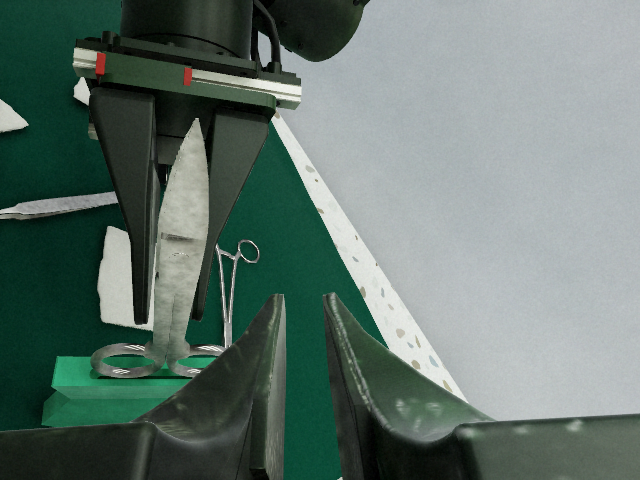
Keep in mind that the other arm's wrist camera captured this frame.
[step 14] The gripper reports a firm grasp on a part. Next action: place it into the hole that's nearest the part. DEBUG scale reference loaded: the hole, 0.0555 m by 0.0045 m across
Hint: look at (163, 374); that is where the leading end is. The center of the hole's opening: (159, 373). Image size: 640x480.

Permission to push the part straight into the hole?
Not yet. Tilt the part's rear end 3° to the left and 11° toward the bottom of the picture, pivoting on its leading end. Move the part 2.4 mm to the left and 1.4 mm toward the top of the picture. Then guide it straight in.

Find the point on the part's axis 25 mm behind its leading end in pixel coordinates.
(166, 350)

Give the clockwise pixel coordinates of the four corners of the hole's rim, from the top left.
(90, 368), (224, 368), (223, 379), (88, 379)

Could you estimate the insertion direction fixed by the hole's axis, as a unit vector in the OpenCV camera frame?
[-0.26, 0.42, 0.87]

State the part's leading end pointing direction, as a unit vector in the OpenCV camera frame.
[-0.30, 0.58, 0.76]
